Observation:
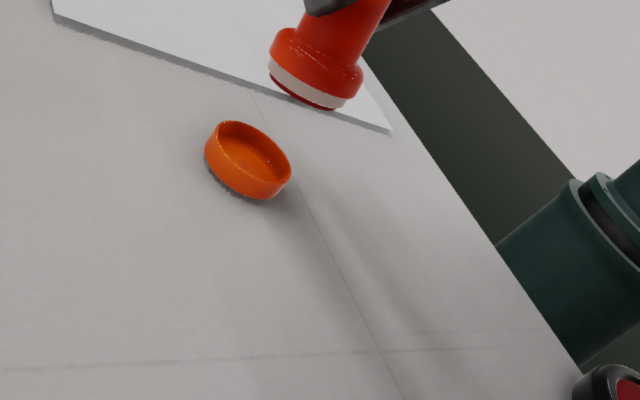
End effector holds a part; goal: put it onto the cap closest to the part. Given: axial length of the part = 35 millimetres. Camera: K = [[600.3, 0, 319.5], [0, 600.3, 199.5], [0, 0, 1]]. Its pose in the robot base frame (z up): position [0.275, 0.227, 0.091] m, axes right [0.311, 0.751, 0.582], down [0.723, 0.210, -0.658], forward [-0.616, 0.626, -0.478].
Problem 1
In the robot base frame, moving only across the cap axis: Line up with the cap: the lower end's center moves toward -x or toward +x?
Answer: +x
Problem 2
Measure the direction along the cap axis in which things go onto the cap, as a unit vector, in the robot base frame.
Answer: [0.00, 0.00, -1.00]
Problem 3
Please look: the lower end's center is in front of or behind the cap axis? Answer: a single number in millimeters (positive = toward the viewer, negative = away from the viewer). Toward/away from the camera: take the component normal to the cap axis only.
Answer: -2.0
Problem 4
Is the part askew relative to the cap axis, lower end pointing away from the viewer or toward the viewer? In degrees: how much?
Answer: toward, 5°
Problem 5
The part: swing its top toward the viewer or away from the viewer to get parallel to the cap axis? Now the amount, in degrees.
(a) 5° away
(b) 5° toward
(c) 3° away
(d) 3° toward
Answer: b
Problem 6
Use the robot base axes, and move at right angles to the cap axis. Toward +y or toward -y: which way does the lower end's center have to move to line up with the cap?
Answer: -y
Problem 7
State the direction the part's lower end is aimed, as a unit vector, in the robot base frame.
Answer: [0.17, 0.07, -0.98]
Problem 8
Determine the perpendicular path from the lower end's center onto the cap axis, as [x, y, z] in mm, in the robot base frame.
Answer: [1.4, -1.5, 0.0]
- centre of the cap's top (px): (254, 151)
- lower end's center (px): (303, 90)
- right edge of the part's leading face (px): (338, 110)
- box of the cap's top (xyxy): [215, 119, 291, 184]
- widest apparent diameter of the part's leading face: 82 px
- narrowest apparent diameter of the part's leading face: 23 px
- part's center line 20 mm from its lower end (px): (339, 22)
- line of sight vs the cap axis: 61°
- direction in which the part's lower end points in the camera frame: [-0.47, 0.78, 0.41]
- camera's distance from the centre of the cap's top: 17.1 cm
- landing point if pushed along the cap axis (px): (258, 149)
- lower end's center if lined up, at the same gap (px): (300, 91)
